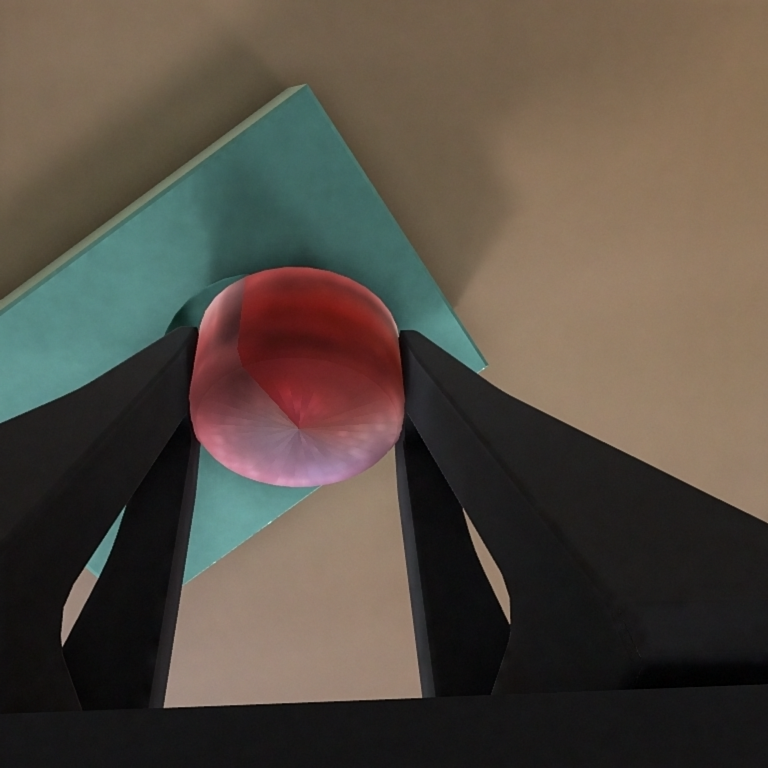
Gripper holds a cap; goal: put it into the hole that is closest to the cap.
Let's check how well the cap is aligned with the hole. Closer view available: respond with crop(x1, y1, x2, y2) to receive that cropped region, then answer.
crop(50, 140, 460, 550)
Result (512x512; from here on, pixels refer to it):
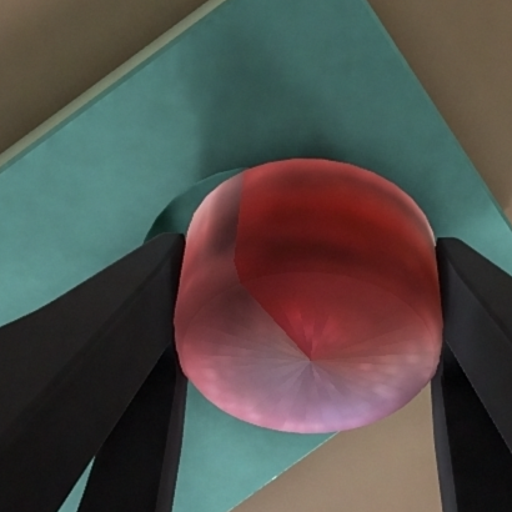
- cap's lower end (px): [313, 258]
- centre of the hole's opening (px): [263, 287]
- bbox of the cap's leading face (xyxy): [186, 159, 435, 339]
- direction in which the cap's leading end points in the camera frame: [-0.07, -0.73, 0.68]
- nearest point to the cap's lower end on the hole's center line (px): [267, 308]
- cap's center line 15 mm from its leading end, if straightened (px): [329, 298]
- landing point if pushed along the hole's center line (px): [306, 240]
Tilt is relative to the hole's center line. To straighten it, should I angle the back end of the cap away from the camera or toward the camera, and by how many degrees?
Toward the camera, 24 degrees
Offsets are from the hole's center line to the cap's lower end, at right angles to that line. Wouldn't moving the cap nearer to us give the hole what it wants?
No
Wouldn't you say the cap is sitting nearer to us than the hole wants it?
Yes
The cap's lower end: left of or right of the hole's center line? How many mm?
right, 7.5 mm
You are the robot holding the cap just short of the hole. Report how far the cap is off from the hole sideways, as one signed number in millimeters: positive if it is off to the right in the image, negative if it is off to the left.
+7.5 mm
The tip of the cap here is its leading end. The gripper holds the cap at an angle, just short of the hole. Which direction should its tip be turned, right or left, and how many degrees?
Left, 13 degrees
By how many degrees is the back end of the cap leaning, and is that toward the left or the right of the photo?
13°, toward the left.
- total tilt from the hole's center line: 27°
